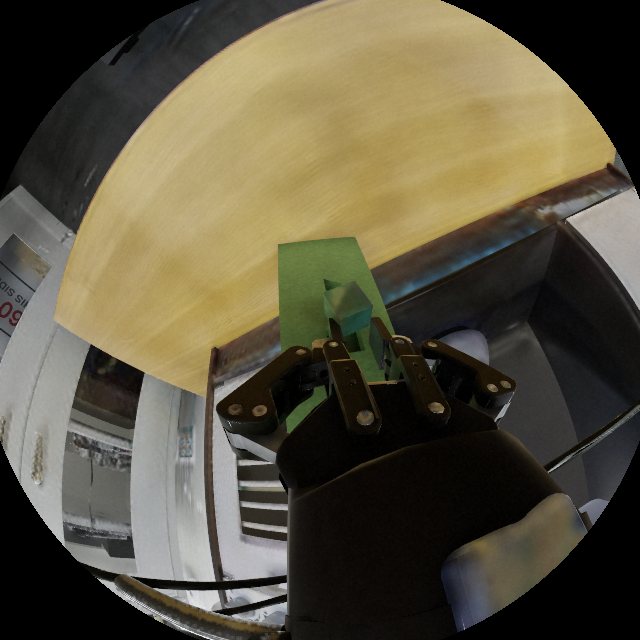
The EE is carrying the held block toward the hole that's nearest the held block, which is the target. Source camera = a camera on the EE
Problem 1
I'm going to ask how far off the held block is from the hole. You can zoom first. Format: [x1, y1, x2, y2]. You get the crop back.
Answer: [280, 280, 390, 390]
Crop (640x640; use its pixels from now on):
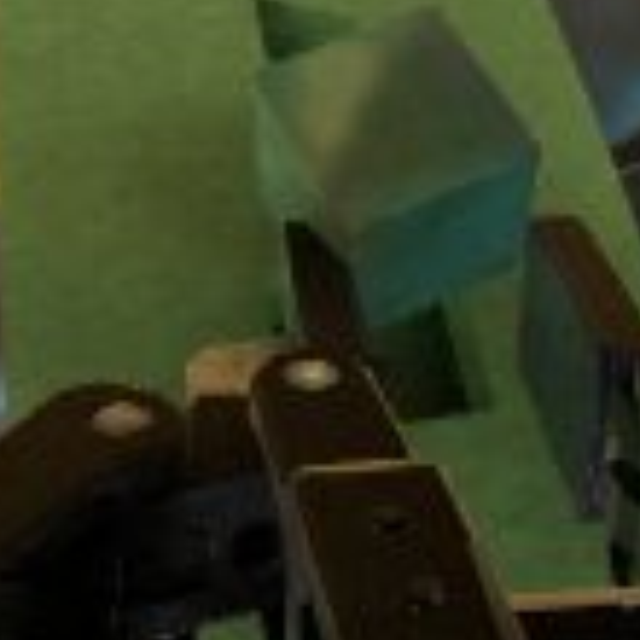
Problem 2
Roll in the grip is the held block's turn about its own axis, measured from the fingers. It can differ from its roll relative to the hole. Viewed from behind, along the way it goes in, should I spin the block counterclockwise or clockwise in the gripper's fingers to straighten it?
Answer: clockwise
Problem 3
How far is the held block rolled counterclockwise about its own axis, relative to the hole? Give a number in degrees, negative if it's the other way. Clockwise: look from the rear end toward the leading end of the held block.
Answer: 16
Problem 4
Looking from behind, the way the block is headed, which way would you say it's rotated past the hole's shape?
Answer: Counterclockwise.
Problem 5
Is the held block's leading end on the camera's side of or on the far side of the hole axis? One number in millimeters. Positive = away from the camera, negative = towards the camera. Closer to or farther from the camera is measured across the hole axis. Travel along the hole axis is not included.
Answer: 5.9
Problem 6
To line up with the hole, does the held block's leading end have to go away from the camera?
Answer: no
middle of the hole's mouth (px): [376, 337]
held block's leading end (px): [387, 231]
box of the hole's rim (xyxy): [261, 244, 497, 439]
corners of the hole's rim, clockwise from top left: [261, 268], [451, 244], [497, 409], [292, 439]
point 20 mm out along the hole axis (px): [385, 251]
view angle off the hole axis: 33°
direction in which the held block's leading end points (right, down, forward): [0.06, 0.56, 0.83]
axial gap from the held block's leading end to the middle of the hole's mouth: 16.4 mm
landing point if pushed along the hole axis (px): [379, 301]
